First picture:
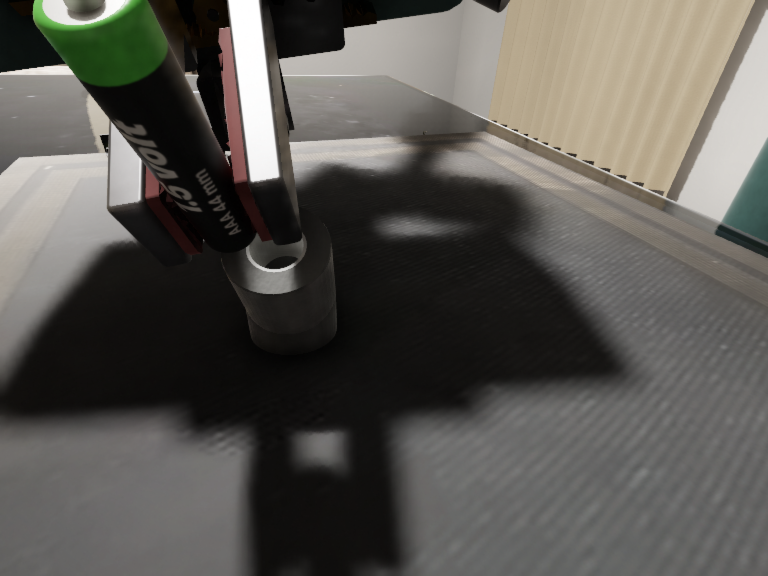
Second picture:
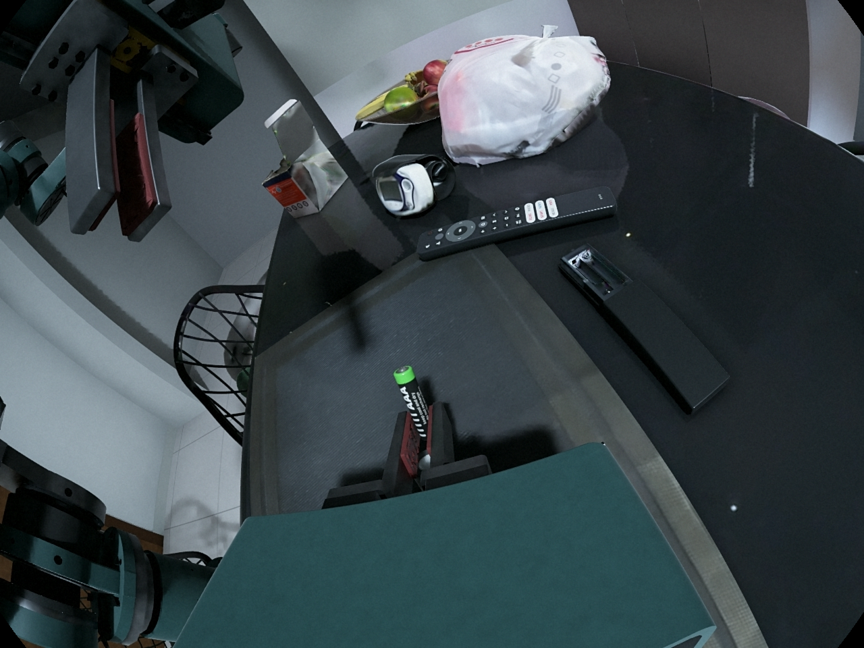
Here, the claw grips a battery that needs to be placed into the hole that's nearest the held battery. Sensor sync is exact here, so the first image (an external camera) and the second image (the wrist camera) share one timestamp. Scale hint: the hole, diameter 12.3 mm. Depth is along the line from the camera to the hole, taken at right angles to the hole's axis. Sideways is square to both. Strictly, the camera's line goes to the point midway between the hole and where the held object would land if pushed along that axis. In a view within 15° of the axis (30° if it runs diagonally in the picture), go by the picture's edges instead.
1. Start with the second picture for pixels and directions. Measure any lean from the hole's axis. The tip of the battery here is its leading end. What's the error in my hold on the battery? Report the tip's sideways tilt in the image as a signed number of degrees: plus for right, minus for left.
-4.9°
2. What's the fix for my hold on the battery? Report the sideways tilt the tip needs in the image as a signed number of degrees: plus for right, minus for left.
4.9°
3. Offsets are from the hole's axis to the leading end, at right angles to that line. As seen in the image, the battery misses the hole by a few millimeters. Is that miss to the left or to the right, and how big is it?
To the right, 8 mm
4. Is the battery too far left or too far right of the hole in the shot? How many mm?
Right, 8 mm
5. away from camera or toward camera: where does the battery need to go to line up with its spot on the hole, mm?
toward camera, 2 mm
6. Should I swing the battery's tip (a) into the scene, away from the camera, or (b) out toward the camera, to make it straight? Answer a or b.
a
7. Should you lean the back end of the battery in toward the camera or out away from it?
toward
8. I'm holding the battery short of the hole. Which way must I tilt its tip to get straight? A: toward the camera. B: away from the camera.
B
